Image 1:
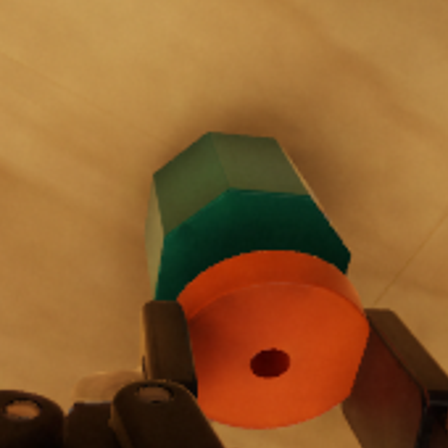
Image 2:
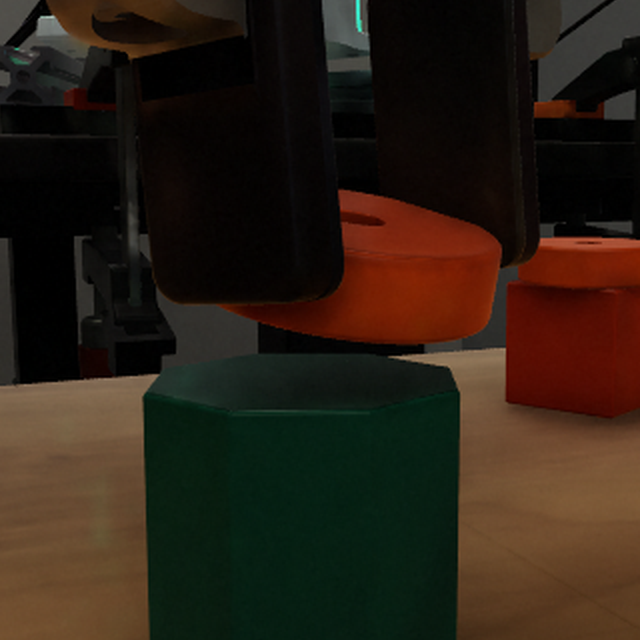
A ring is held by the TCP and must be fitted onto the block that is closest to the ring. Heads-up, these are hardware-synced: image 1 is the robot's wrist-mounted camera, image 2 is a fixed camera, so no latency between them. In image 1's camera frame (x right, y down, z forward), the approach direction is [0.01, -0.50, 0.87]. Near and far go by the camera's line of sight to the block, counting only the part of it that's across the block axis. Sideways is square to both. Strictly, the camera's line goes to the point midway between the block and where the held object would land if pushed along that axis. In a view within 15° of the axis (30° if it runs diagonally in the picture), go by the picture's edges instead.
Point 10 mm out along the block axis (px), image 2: (305, 298)
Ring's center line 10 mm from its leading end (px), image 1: (270, 362)
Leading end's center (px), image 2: (340, 296)
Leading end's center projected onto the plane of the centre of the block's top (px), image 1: (254, 302)
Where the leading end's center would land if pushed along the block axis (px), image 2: (340, 380)
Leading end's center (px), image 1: (262, 327)

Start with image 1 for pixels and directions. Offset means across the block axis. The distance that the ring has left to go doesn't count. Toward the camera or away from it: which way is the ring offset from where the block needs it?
Away

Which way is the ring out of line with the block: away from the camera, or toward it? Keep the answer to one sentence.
It is out of line away from the camera.

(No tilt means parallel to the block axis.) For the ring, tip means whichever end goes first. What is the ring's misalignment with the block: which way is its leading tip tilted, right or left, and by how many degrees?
Right, 5.0 degrees

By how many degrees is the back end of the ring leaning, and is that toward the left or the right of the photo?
5.0°, toward the left.

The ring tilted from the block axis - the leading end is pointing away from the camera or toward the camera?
Toward

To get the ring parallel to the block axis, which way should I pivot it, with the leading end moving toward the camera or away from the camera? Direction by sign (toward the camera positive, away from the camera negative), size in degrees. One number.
-10.5
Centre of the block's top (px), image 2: (305, 378)
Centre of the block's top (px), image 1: (250, 281)
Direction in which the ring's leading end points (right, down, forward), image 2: [-0.19, 0.95, 0.26]
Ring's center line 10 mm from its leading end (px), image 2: (352, 217)
